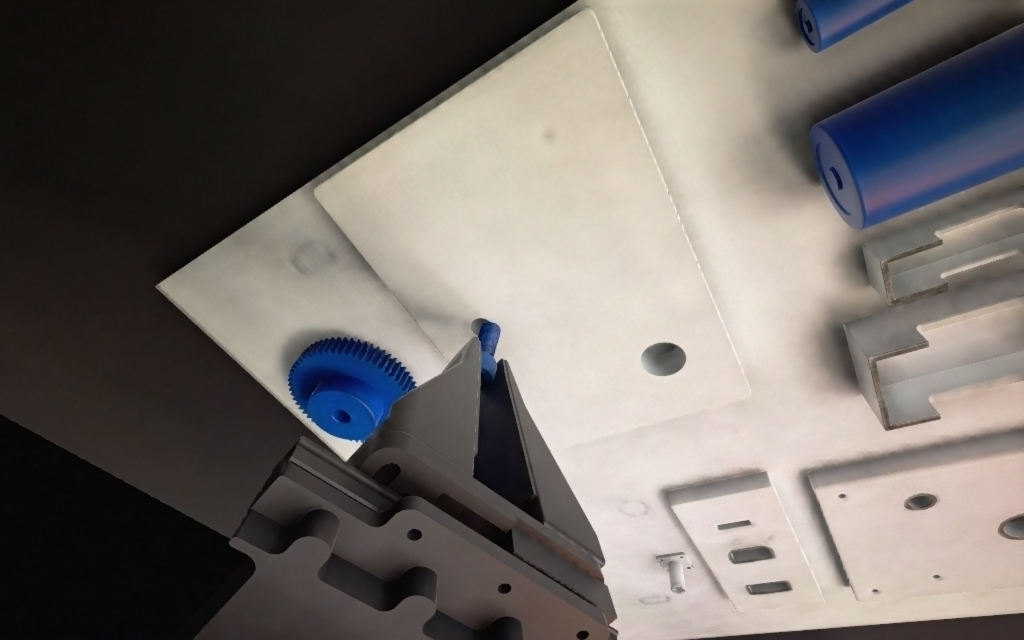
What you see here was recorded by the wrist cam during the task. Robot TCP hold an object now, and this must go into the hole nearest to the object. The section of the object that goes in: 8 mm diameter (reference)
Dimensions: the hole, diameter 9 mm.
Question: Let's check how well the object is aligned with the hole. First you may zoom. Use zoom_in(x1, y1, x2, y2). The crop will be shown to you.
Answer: zoom_in(440, 290, 540, 390)
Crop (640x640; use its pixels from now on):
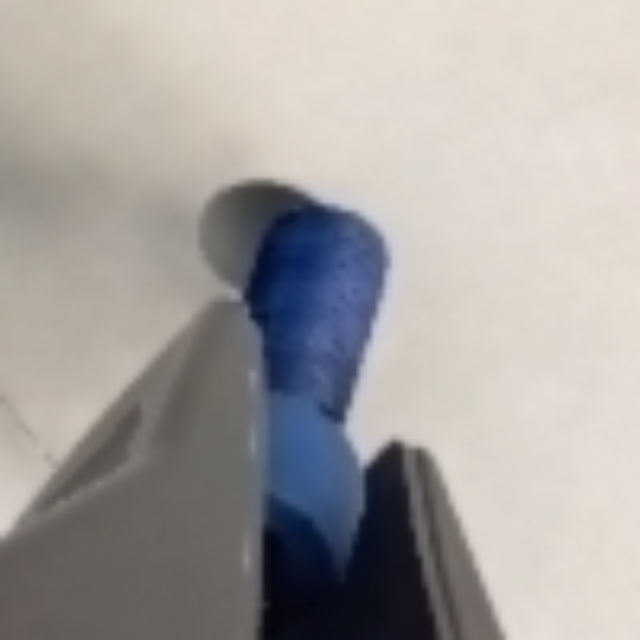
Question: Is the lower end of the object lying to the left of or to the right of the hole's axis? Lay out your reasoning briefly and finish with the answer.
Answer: Leading end at [325, 255], hole at [268, 242]
Gap along the axis ≈ 0.2 mm
Pushed straight in, it lands at [326, 253]
Its miss has a component of 58.2 px to the right
Scale that way ≈ 16.17 px/mm
Offset = 58.2 / 16.17 = 3.6 mm
Final answer: right
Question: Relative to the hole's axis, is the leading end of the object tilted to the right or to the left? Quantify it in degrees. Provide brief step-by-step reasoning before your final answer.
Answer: Leading end at [325, 255]
10 mm back along its center line: [293, 357]
If it were straight, that would be at [294, 354]
The difference has a component of 0.8 px to the left
At about 16.91 px/mm, that's 0.8 / 16.91 = 0.0 mm
Its rear end leans asin(0.0 / 10) = 0° that way
Final answer: 0°
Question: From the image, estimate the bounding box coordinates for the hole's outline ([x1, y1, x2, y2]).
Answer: [197, 182, 340, 301]
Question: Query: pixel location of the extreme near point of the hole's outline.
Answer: [286, 186]
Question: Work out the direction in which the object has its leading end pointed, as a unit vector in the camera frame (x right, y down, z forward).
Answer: [0.16, -0.59, 0.79]
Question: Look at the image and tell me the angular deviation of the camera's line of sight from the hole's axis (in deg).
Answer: 38°
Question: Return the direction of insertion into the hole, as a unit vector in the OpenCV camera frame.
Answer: [0.15, -0.57, 0.81]
